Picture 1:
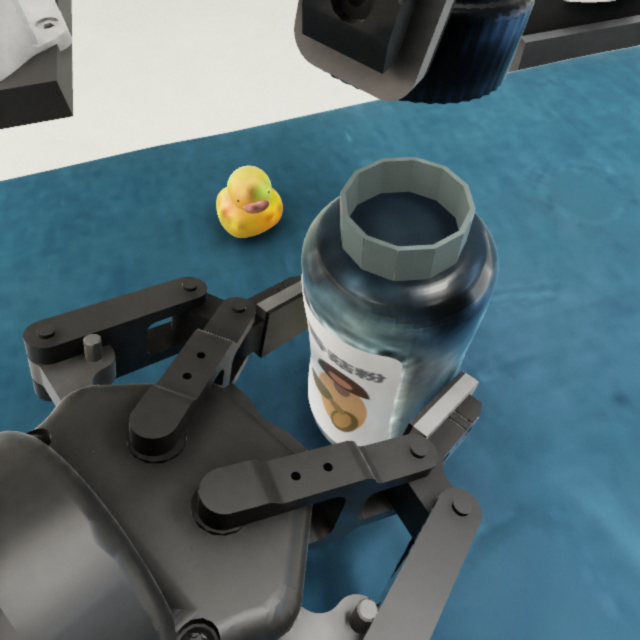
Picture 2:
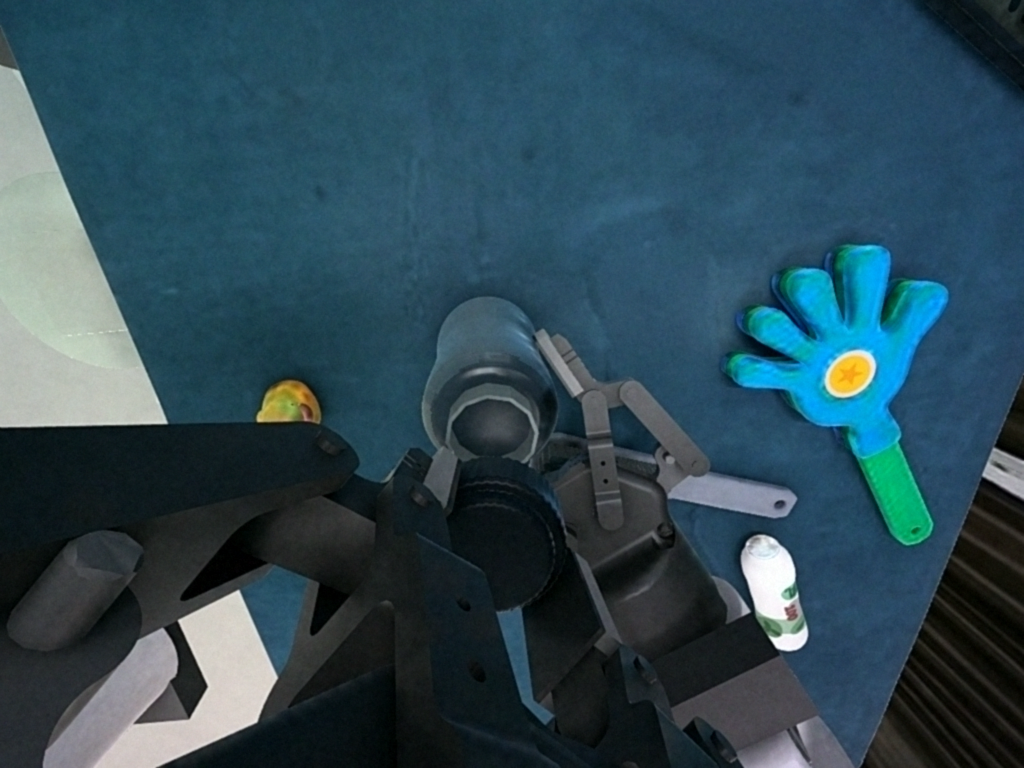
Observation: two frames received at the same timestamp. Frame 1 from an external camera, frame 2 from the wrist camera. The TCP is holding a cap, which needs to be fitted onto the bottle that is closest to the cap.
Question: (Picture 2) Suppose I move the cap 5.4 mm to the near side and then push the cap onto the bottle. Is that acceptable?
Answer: No. Swing the cap's rear end 5 degrees right and 10 degrees to the far side, pivoting on its leading end. Then make that move, and slide it straight on.

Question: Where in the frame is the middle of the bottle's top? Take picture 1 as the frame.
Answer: x=406, y=199

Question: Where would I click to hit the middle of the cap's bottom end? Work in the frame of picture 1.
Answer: x=403, y=53

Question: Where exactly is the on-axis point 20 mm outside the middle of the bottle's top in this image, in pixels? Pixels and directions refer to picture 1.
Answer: x=416, y=136

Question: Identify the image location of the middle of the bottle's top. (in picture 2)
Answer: x=491, y=437

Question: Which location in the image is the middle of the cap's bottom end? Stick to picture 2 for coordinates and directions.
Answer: x=493, y=519

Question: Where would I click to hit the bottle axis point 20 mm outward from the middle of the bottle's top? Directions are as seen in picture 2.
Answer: x=492, y=466

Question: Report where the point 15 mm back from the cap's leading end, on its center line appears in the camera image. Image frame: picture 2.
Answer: x=489, y=548

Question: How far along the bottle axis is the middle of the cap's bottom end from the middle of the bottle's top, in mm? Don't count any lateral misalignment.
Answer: 40.9 mm

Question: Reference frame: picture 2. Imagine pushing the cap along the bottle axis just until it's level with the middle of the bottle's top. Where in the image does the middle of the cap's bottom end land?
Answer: x=491, y=449

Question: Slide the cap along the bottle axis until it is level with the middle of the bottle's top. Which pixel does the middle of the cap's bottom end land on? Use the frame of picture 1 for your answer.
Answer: x=387, y=203
